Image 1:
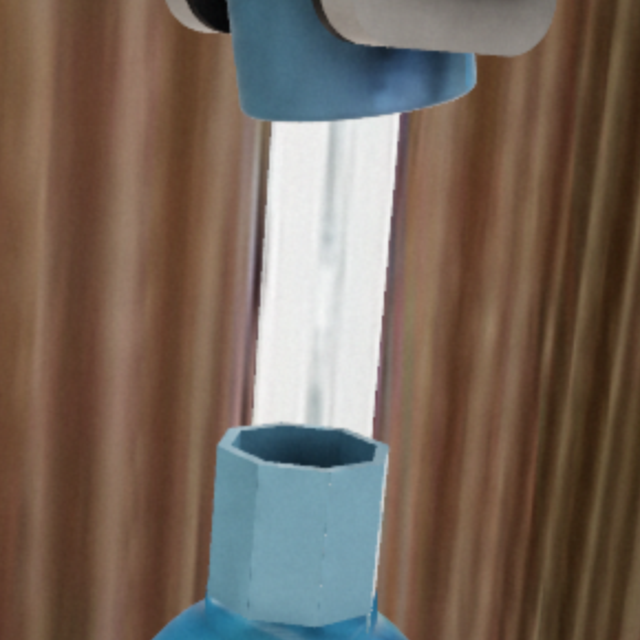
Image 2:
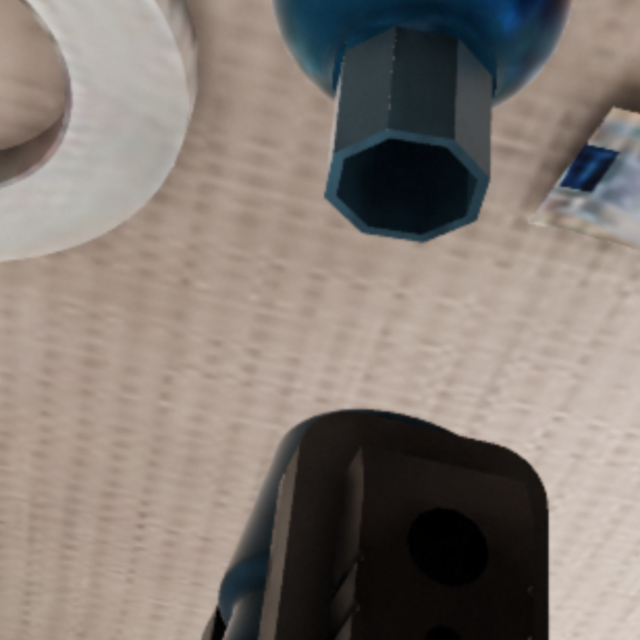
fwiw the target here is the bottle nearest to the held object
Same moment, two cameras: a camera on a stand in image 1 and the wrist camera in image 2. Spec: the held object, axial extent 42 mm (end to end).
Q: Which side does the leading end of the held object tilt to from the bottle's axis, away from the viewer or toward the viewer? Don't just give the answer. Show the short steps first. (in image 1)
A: If it were straight, the held object would be seen about 88° from end-on
It's seen about 82° from end-on
Its back end leans 88 - 82 = 6° toward the viewer, so its leading end points away from the viewer
Answer: away
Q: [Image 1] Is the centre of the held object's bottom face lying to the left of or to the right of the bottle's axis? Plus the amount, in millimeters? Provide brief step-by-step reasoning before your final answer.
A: Leading end at x=358, y=100, bottle at x=304, y=444
Gap along the axis ≈ 36.4 mm
Pushed straight on, it lands at x=328, y=447
Its miss has a component of 24.9 px to the right
Scale that way ≈ 9.35 px/mm
Offset = 24.9 / 9.35 = 2.7 mm
Answer: right, 2.7 mm
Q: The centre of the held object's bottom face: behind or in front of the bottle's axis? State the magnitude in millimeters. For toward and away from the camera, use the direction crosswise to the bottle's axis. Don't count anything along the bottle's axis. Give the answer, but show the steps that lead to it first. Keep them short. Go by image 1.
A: Image 1: leading end at x=358, y=100, bottle at x=304, y=444
Image 2: leading end at x=396, y=484, bottle at x=405, y=188
Let g be the gap along the axis, d the offset away from image 1's camera, and s the offset to the right in image 1
s ≈ 2.7 mm
In image 1 it looks 34.8 mm out along the axis: 0.96 g + 0.28 d = 34.8
In image 2 it looks 1.5 mm across the axis (right is positive): 0.73 d + 0.68 s = 1.5
Solving: g = 36.4 mm, d = -0.5 mm
Answer: in front, 0.5 mm
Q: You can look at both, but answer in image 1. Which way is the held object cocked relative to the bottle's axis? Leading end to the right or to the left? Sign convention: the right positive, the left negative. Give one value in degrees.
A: 11
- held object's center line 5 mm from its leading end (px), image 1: x=353, y=50
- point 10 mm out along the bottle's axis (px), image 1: x=311, y=353
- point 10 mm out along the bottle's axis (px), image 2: x=399, y=257
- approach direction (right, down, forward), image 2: [0.04, -0.72, 0.69]
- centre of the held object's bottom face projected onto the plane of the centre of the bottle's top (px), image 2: x=417, y=202
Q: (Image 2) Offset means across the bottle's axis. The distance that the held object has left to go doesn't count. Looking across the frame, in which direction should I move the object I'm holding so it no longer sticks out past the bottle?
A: To the left.
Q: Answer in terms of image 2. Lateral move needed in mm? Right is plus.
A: -1.5 mm
